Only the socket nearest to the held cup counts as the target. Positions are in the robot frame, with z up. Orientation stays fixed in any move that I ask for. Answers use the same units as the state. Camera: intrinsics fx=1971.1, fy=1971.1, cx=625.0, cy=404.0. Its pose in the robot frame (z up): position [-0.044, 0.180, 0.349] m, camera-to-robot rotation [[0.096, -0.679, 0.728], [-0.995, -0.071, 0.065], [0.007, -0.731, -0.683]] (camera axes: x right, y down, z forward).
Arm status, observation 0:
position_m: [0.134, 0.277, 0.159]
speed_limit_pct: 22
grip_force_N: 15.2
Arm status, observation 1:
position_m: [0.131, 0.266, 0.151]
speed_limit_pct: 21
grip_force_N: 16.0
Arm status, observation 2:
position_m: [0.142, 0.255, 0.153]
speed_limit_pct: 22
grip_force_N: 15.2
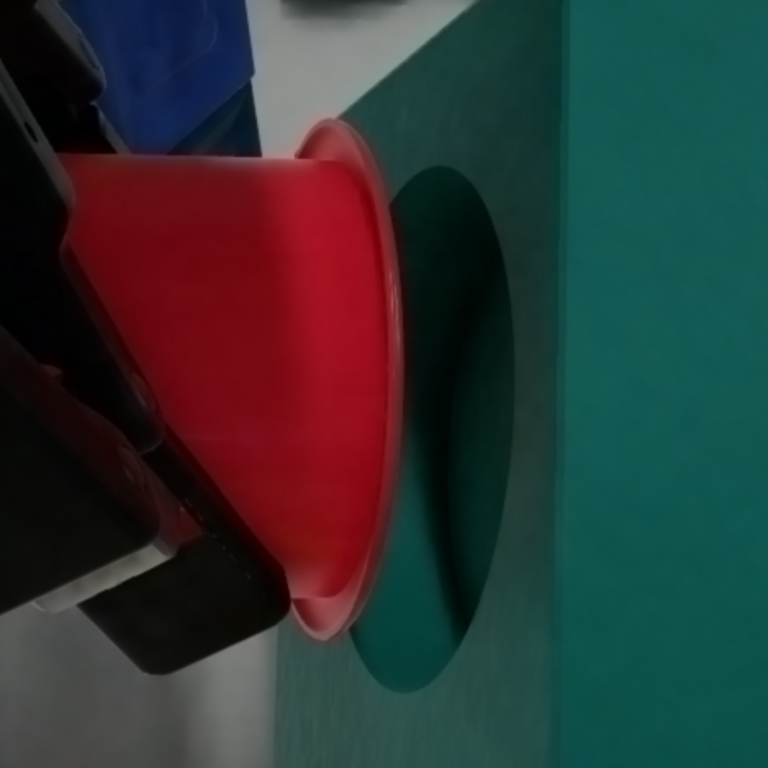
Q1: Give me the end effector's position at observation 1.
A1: [0.131, 0.266, 0.151]

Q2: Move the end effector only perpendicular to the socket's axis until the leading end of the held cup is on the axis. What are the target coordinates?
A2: [0.140, 0.257, 0.146]
